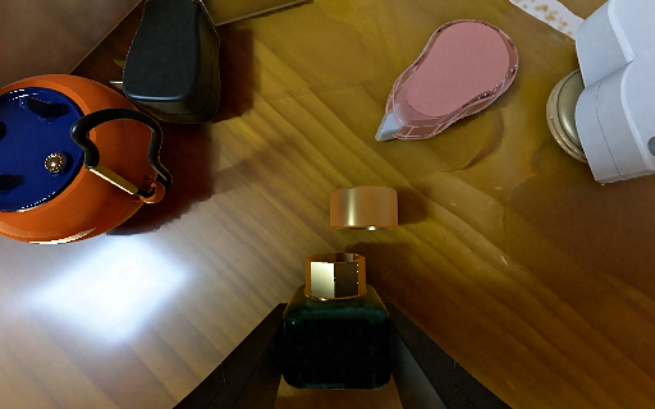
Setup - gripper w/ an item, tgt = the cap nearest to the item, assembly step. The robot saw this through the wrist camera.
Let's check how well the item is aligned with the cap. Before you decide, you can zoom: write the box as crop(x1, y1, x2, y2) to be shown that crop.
crop(210, 149, 470, 409)
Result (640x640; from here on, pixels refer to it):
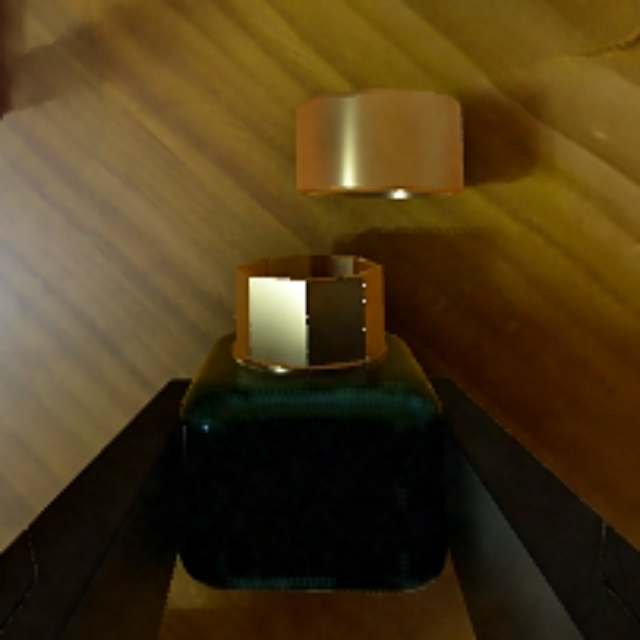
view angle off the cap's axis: 87°
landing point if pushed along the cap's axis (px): [308, 192]

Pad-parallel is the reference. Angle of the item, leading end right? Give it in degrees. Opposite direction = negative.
1
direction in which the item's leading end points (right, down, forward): [-0.01, -1.00, 0.08]
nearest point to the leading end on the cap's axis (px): [378, 262]
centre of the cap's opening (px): [378, 194]
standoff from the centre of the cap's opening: 12.4 mm

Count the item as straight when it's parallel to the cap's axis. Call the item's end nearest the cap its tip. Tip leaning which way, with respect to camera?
Toward the camera.
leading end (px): [308, 264]
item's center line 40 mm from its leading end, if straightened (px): [306, 514]
